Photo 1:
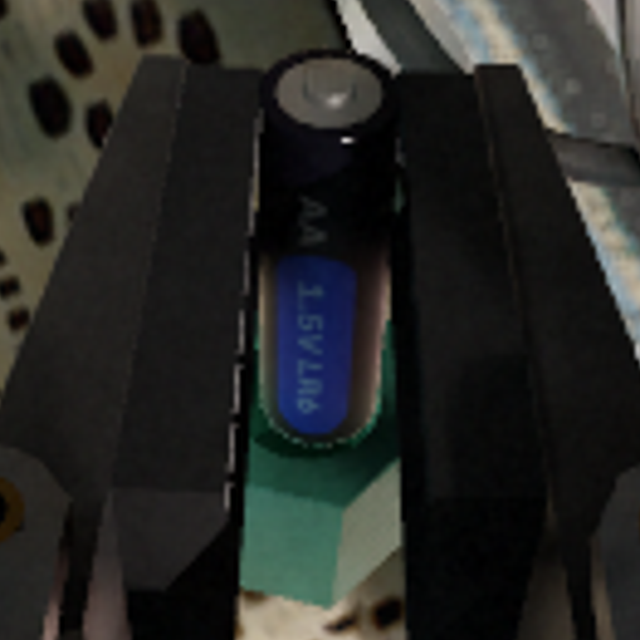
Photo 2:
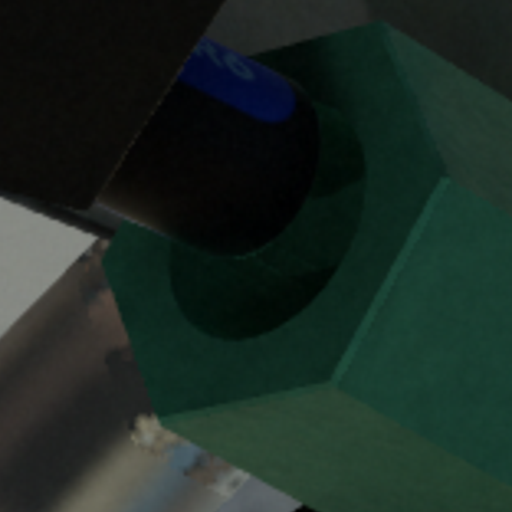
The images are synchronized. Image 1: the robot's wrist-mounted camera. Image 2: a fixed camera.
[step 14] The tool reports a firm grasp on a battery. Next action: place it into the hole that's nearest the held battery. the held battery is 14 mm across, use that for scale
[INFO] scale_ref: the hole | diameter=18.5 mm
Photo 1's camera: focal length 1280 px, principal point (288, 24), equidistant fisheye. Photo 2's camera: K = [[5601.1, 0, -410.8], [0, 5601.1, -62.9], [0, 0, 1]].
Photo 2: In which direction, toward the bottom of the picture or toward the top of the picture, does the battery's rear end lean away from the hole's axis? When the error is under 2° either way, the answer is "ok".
Down
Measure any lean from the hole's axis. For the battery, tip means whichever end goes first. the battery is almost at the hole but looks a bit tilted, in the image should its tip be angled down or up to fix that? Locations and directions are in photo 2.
its tip should be angled down.
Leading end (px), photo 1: (318, 400)
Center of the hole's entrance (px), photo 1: (306, 395)
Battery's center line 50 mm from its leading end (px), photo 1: (329, 81)
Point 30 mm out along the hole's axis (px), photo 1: (316, 241)
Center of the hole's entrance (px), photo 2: (266, 219)
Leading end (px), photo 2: (254, 170)
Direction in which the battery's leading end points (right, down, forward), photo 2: [0.75, 0.36, 0.55]
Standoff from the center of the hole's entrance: 2.5 mm
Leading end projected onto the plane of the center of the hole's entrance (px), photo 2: (277, 184)
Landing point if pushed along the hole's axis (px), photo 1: (318, 411)
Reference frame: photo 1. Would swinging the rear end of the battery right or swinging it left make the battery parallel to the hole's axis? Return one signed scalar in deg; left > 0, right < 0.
-1.6
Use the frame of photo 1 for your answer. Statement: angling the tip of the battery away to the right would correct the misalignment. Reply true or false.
false
